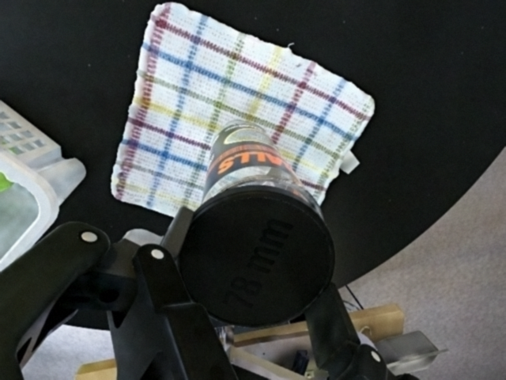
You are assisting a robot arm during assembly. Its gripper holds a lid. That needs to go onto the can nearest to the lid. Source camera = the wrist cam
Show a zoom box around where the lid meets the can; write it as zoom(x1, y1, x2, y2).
zoom(140, 80, 440, 380)
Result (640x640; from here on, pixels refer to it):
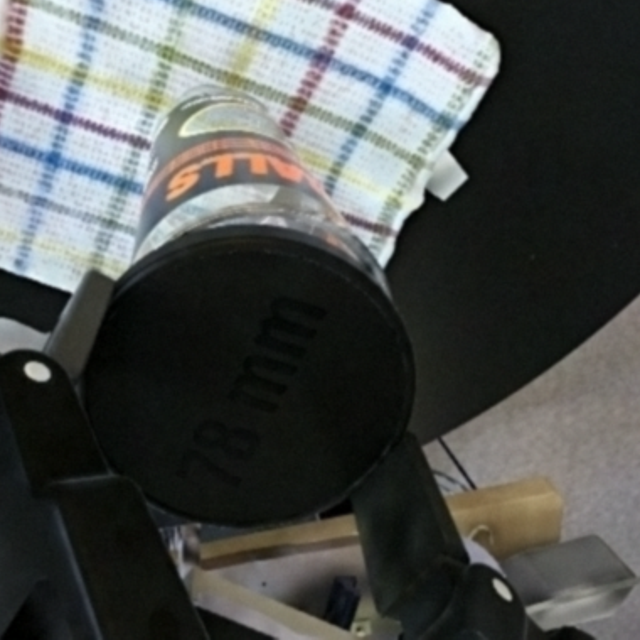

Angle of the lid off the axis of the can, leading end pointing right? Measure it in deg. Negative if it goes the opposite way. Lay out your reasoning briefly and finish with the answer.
Leading end at (246, 376)
10 mm back along its center line: (248, 401)
If it were straight, that would be at (250, 403)
The difference has a component of 2.2 px left
At about 4.38 px/mm, that's 2.2 / 4.38 = 0.5 mm
Its rear end leans asin(0.5 / 10) = 3° that way, so its leading end points right
Final answer: +3

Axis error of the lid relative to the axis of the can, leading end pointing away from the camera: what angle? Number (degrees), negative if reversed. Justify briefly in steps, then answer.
If it were straight, the lid would be seen about 38° from end-on
It's seen about 34° from end-on
Its rear end leans 38 - 34 = 4° towards the camera, so its leading end points away from the camera
Final answer: +4

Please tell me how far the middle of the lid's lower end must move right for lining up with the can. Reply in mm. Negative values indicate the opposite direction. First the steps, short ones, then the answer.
Leading end at (246, 376), can at (258, 336)
Gap along the axis ≈ 15.9 mm
Pushed straight on, it lands at (240, 339)
Its miss has a component of 18.6 px left
Scale that way ≈ 3.71 px/mm
Offset = 18.6 / 3.71 = 5.0 mm
Final answer: +5.0
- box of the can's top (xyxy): [118, 206, 391, 444]
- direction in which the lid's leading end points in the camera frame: [-0.03, -0.34, 0.94]
